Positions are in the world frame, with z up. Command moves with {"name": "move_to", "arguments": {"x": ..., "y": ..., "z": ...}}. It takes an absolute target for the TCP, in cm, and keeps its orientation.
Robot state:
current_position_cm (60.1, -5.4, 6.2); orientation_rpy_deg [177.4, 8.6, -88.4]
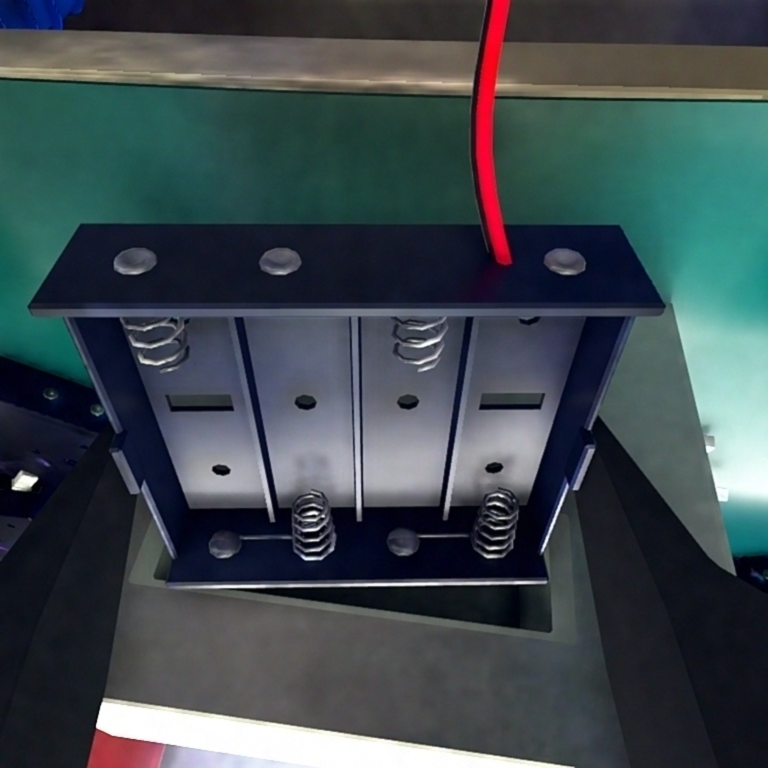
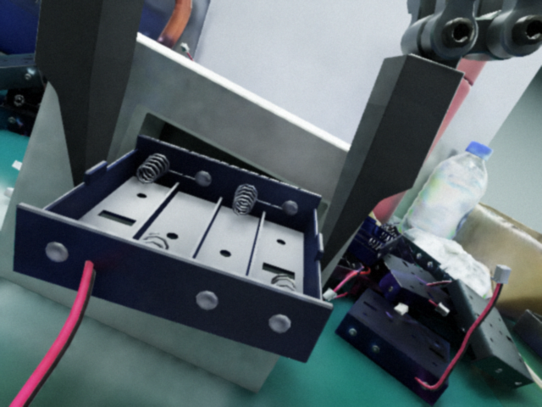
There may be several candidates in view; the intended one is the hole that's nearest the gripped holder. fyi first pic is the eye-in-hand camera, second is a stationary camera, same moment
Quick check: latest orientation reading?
[177.4, 8.6, -88.4]

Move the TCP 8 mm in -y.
{"name": "move_to", "arguments": {"x": 60.1, "y": -6.2, "z": 6.2}}
